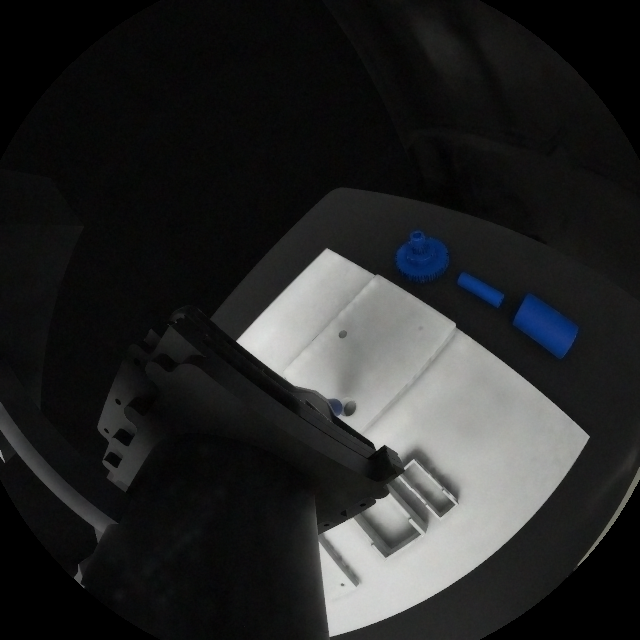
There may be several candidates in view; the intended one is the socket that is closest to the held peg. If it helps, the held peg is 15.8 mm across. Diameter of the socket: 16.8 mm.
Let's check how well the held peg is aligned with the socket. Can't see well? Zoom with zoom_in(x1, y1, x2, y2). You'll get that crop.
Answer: zoom_in(290, 360, 390, 460)
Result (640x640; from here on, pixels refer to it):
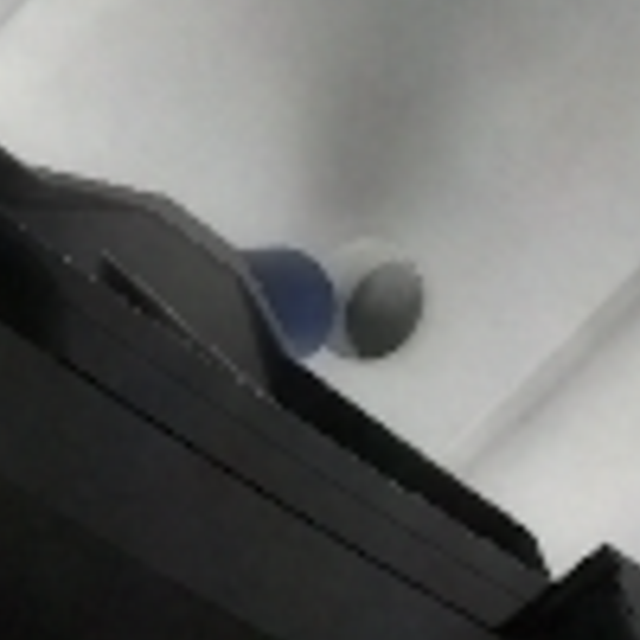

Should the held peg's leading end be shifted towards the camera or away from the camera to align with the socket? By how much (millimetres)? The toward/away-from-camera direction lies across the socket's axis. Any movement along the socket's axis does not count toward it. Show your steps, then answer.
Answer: Leading end at (279, 306), socket at (365, 300)
Gap along the axis ≈ 19.7 mm
Pushed straight in, it lands at (339, 329)
Its miss has a component of 12.2 px away from the camera
Scale that way ≈ 6.53 px/mm
Offset = 12.2 / 6.53 = 1.9 mm
Answer: Towards, 1.9 mm
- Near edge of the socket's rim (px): (418, 321)
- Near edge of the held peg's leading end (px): (334, 327)
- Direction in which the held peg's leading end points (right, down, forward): [0.44, 0.26, 0.86]
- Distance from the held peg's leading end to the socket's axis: 5.5 mm
